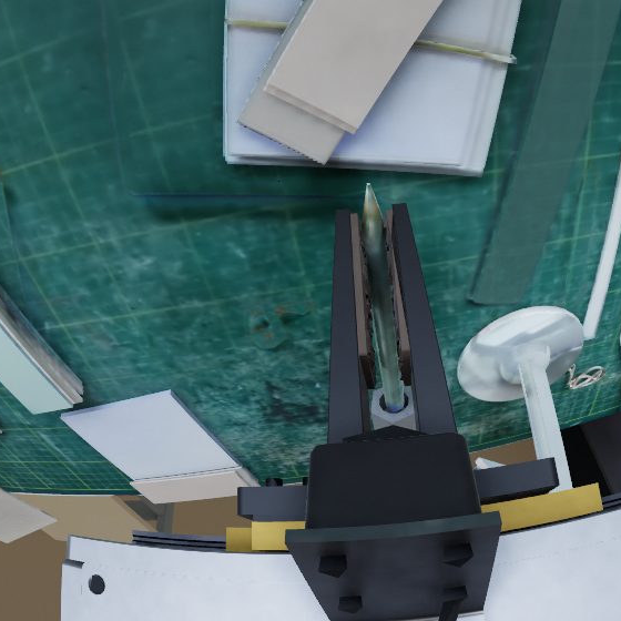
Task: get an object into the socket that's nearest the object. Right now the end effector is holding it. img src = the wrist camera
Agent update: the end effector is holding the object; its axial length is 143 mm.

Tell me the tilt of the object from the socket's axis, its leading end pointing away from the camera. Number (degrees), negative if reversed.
+11
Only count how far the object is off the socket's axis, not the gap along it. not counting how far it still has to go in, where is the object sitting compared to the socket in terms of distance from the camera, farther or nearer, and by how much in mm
nearer, 2 mm
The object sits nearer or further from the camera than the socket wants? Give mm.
Nearer, 2 mm.
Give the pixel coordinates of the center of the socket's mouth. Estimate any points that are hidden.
(394, 401)
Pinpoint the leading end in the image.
(395, 403)
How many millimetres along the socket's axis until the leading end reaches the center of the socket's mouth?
1 mm
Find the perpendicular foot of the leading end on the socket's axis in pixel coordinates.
(393, 400)
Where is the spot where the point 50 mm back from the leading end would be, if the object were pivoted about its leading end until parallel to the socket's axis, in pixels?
(386, 338)
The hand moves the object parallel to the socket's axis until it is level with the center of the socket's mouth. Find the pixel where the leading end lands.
(395, 405)
